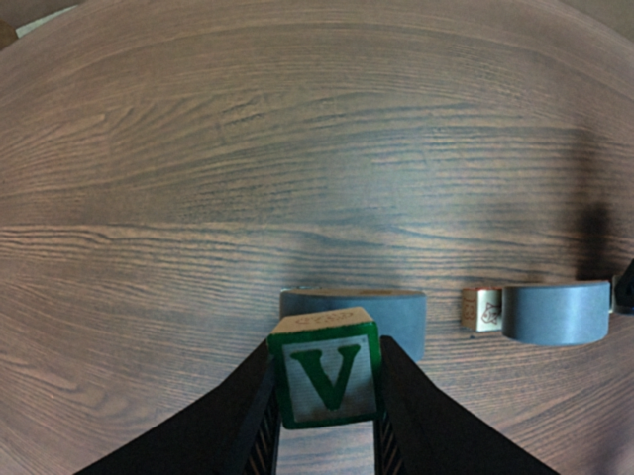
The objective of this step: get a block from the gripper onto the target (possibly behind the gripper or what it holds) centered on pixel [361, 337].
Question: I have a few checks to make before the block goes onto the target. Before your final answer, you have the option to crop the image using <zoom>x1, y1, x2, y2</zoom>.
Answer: <zoom>250, 230, 450, 430</zoom>
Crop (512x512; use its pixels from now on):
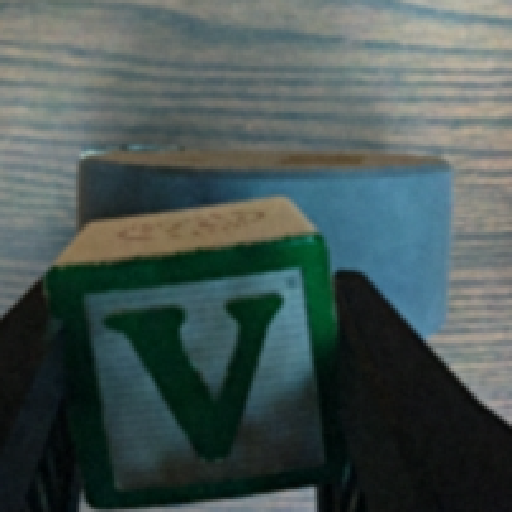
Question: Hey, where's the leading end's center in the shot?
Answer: (200, 309)
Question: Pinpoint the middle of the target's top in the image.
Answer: (285, 274)
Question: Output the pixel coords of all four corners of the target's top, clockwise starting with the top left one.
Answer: (231, 173), (342, 173), (335, 368), (227, 370)
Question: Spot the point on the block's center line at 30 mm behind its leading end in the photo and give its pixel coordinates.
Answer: (202, 385)
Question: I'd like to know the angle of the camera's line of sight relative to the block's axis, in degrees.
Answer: 15.7°
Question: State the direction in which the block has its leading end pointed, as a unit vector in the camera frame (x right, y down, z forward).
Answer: [0.03, 0.10, 0.99]
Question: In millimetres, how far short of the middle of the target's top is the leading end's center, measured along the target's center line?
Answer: Unclear when looking along the axis: roughly 3 to 17 mm. A side view would help.
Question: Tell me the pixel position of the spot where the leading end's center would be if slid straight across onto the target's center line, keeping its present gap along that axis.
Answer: (295, 291)
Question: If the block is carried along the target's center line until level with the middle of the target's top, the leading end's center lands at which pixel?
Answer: (199, 290)
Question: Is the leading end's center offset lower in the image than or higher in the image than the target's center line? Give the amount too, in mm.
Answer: Lower, 2.4 mm
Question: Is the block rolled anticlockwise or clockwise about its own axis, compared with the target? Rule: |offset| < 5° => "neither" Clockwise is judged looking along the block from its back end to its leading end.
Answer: Anticlockwise
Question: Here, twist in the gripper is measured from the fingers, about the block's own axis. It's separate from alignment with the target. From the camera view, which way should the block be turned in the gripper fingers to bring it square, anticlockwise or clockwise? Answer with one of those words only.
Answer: clockwise
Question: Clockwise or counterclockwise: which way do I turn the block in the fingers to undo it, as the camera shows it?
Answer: clockwise
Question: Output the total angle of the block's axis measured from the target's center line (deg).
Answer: 1.5°
